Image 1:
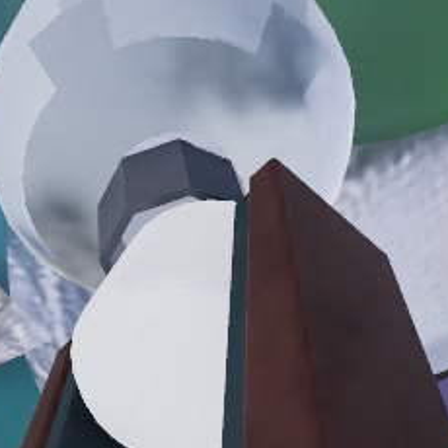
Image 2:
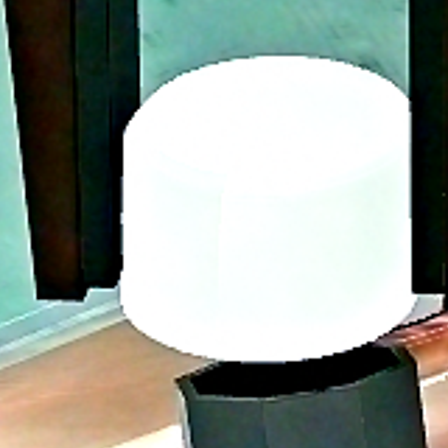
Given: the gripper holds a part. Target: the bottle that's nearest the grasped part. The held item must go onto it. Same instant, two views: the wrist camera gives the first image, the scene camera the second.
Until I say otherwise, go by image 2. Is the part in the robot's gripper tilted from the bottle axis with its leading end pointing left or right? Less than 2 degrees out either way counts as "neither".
Left
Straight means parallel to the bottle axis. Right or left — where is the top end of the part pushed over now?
It is pushed over to the right.
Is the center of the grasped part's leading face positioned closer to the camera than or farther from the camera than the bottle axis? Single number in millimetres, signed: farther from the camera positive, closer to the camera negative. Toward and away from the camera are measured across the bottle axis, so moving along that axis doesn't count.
4.3
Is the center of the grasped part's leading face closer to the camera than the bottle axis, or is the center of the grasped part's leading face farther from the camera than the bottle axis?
Farther
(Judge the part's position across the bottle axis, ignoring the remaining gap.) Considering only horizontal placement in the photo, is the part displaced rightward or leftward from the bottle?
It's displaced leftward.
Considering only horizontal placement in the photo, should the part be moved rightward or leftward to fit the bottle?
It should be moved rightward.
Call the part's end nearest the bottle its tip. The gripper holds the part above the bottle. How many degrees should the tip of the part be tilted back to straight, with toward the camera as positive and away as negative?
+17°
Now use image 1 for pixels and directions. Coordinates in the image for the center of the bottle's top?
(183, 258)
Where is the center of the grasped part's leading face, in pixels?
(220, 293)
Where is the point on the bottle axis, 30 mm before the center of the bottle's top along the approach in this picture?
(214, 417)
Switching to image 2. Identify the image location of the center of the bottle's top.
(292, 370)
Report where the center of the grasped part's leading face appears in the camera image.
(268, 290)
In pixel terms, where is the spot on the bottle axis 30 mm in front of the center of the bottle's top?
(251, 55)
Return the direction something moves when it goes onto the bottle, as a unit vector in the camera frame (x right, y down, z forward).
[0.15, 0.95, 0.29]
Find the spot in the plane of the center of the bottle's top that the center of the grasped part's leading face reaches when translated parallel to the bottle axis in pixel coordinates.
(278, 363)
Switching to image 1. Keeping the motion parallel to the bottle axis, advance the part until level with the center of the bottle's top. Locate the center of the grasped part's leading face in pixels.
(213, 263)
